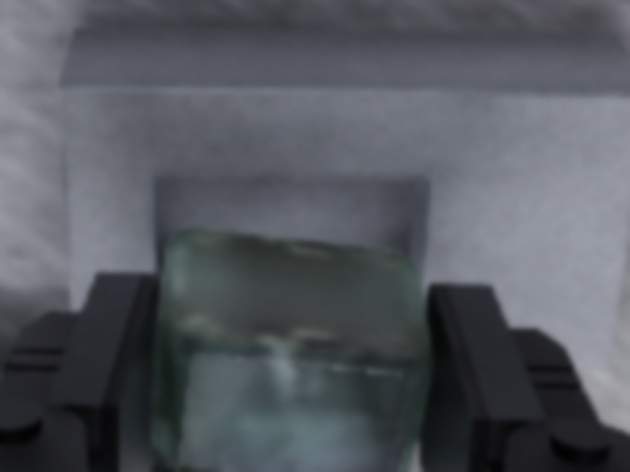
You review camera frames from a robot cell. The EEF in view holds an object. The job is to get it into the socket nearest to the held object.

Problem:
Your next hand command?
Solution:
Roll the object 7° counterclockwise, as seen from its tail end. Then slide it straight in.

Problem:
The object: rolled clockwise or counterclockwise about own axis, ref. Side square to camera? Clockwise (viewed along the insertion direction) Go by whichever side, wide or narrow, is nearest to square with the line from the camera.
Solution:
Clockwise

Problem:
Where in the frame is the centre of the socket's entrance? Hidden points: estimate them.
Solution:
x=286, y=254

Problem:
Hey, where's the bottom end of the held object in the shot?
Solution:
x=285, y=296

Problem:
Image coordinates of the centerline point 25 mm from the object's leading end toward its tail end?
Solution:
x=287, y=420

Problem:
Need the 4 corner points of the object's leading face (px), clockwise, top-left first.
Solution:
x=178, y=220, x=411, y=246, x=386, y=368, x=163, y=344

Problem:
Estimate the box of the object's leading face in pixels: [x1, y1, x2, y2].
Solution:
[163, 220, 411, 368]

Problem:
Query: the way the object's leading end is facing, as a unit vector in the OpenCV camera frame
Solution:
[0.00, -0.47, 0.88]

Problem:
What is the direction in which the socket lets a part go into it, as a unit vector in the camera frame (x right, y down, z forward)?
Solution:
[-0.01, -0.47, 0.88]

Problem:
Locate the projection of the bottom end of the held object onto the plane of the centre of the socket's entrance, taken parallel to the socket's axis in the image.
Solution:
x=283, y=253
